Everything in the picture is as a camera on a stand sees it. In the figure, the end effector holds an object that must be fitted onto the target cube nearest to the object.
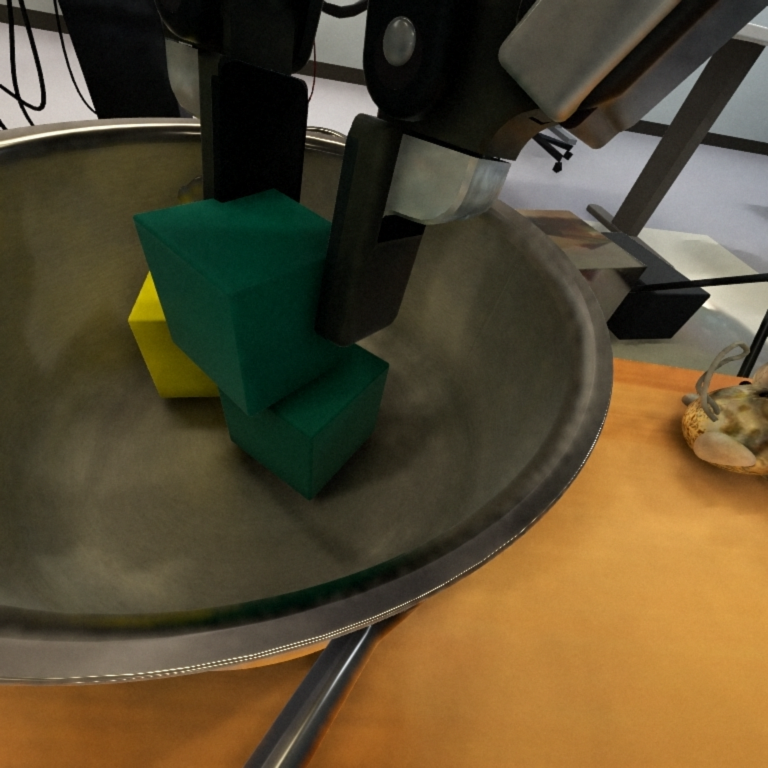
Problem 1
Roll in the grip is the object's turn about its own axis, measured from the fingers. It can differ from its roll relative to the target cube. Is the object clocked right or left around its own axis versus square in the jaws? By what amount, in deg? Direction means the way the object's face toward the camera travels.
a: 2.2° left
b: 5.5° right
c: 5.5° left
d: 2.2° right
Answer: c
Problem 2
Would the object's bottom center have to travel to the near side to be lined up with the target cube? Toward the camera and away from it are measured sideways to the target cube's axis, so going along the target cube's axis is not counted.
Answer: Yes
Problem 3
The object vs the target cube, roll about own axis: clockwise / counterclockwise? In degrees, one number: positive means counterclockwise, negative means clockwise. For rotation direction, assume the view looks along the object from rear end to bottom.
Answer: -7.4
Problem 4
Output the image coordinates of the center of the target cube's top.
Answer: [306, 364]
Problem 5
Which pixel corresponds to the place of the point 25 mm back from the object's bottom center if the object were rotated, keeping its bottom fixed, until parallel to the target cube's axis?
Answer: [256, 251]
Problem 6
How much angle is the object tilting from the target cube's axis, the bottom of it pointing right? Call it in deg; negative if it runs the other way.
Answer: -0.2
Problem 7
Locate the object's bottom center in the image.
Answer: [266, 349]
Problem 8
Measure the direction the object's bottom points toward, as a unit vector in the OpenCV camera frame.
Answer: [-0.16, 0.68, 0.72]
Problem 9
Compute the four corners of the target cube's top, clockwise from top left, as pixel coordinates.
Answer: [210, 366], [302, 310], [391, 363], [311, 439]
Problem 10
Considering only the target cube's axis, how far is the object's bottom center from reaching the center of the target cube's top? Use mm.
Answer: 1 mm
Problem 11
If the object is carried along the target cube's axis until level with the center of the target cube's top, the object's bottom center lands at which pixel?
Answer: [266, 351]
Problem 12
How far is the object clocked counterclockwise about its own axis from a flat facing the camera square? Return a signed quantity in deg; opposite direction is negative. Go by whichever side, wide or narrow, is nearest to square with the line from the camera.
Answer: 33.3
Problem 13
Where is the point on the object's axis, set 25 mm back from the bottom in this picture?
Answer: [257, 251]
